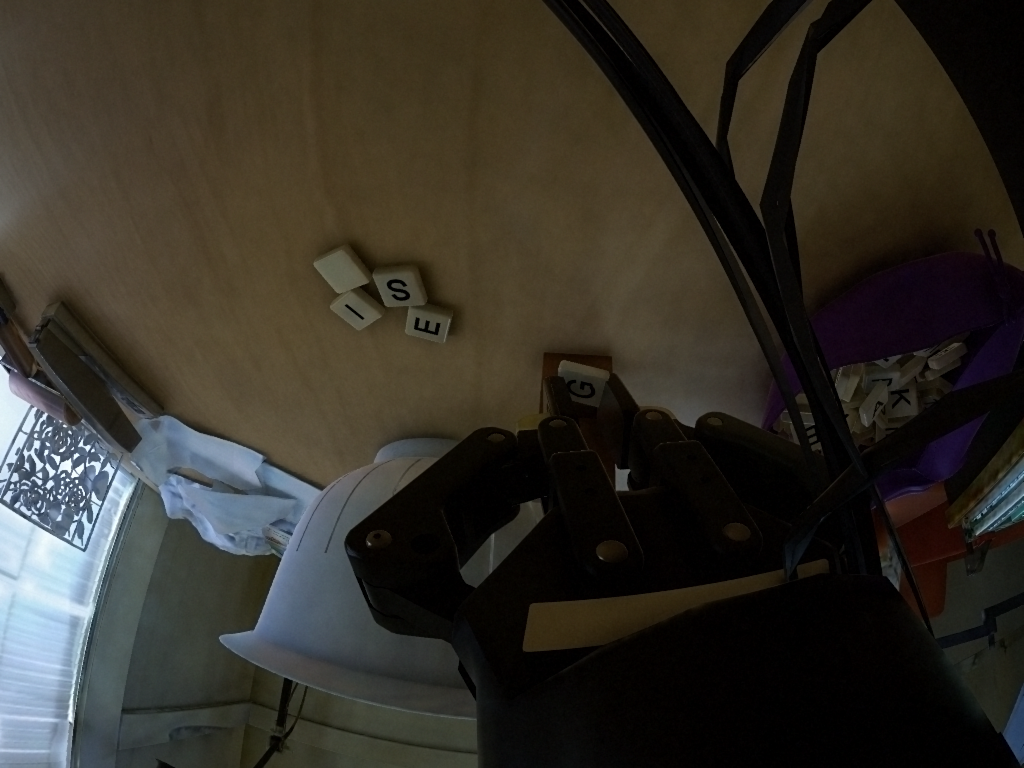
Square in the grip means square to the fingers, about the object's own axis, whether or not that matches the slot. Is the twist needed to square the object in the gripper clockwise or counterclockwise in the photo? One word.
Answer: counterclockwise

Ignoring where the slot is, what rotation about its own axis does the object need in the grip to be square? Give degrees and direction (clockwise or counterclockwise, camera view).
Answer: 23° counterclockwise

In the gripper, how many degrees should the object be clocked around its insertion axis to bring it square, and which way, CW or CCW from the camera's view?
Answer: 23° CCW

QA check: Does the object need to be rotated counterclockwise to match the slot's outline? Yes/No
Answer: Yes

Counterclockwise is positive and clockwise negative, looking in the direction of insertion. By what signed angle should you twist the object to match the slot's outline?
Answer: +14°
